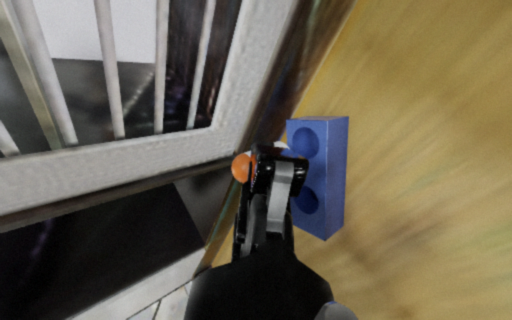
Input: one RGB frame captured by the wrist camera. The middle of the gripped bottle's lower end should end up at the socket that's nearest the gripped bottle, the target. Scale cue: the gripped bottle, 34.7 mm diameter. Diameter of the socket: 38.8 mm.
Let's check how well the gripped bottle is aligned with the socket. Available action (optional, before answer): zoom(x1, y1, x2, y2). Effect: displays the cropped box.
zoom(200, 70, 360, 230)
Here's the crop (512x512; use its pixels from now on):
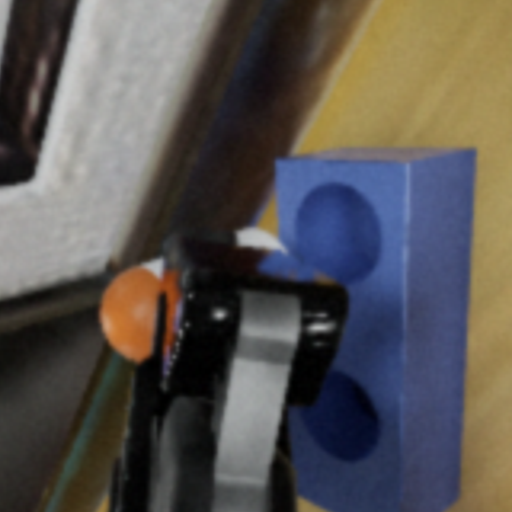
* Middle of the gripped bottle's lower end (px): (261, 278)
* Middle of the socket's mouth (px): (335, 235)
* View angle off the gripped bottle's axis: 50 degrees
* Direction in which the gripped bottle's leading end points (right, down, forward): [0.80, -0.24, 0.55]
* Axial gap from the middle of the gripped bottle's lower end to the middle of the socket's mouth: 38.8 mm
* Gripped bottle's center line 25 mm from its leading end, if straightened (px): (206, 295)
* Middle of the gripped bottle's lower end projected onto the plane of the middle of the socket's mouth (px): (331, 255)

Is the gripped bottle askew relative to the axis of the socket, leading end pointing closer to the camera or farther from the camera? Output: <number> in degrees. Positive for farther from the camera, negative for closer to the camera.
-4

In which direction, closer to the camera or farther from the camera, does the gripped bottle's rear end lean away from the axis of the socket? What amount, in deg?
4 degrees farther

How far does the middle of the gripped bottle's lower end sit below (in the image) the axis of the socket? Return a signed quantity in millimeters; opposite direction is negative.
6.6

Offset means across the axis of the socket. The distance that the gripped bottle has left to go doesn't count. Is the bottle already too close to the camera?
No
